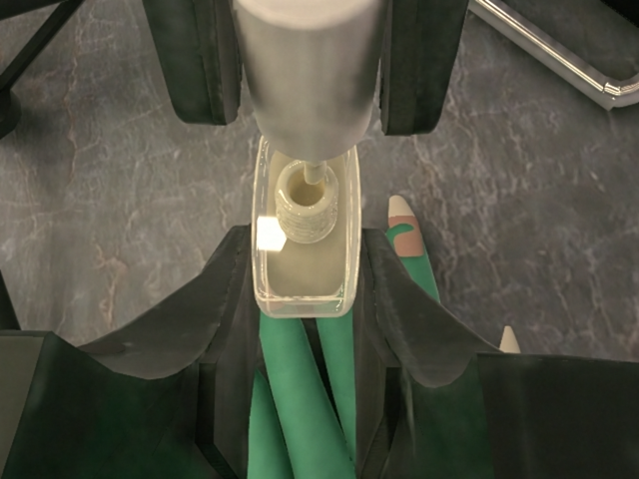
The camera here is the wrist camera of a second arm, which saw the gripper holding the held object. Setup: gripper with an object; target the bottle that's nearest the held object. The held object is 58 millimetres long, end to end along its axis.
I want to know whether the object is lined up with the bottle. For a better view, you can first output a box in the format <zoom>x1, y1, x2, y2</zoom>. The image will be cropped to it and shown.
<zoom>220, 90, 380, 250</zoom>
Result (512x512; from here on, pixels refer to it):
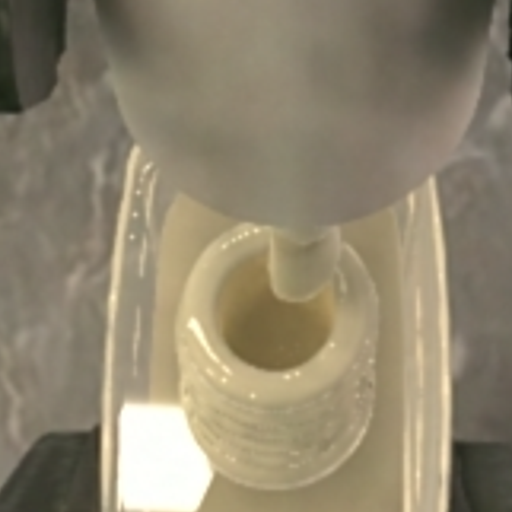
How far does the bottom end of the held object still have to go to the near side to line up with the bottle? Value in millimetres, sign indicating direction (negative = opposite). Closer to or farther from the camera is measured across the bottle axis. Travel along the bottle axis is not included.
1.0
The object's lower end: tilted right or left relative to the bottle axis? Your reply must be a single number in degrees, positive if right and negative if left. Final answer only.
0.4
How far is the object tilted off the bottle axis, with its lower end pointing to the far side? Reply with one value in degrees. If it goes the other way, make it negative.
-1.5
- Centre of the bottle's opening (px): (276, 309)
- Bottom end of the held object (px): (306, 282)
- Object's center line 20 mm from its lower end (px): (300, 127)
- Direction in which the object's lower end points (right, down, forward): [0.01, 0.26, 0.97]
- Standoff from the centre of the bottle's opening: 1.4 mm
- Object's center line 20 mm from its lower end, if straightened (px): (304, 138)
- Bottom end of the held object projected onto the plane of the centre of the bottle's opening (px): (306, 290)
